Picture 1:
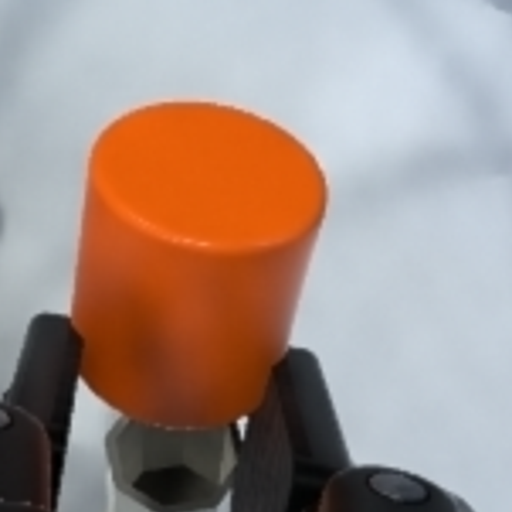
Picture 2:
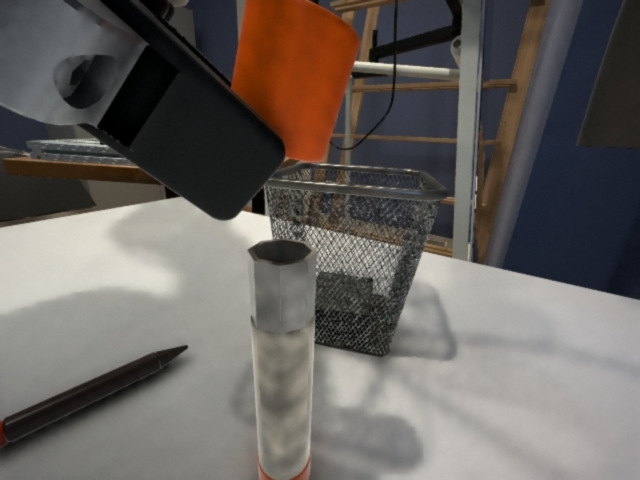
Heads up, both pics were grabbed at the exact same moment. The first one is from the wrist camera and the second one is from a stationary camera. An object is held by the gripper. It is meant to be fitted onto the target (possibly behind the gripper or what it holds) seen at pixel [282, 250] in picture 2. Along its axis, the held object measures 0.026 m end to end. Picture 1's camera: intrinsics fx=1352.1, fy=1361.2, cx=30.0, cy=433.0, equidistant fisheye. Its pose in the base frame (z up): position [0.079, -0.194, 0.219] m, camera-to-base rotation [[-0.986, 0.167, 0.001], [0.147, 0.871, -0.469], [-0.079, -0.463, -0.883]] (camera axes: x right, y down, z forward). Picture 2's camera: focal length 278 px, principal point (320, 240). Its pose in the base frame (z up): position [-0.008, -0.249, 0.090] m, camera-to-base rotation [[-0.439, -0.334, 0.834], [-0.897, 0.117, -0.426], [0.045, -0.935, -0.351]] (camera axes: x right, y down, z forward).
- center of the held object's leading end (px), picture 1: (174, 352)
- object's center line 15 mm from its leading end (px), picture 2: (292, 79)
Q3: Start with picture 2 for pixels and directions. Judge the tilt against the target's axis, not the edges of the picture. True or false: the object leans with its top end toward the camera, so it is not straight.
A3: True
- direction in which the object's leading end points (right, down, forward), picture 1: [-0.06, 0.66, 0.75]
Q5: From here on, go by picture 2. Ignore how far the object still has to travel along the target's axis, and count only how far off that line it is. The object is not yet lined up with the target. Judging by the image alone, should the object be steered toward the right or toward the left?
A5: Toward the right
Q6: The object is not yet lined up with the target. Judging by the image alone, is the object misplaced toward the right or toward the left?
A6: Toward the left
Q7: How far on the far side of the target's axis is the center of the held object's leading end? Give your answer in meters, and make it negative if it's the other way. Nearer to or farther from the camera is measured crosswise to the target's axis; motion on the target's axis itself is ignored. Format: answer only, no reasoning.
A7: 0.0005
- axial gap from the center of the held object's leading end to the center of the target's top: 0.0274 m
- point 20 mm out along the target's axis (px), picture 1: (179, 373)
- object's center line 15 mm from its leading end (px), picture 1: (194, 252)
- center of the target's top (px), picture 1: (176, 450)
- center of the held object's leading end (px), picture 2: (275, 146)
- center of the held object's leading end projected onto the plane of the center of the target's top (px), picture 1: (171, 461)
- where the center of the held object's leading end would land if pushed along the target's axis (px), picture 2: (276, 249)
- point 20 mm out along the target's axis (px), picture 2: (282, 177)
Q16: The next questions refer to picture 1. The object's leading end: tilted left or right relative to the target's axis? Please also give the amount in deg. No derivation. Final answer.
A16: 7 deg left
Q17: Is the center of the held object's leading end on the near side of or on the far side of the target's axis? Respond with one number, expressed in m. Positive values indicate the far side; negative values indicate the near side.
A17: -0.0016
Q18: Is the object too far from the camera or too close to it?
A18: Too close to the camera, by 1.6 mm.
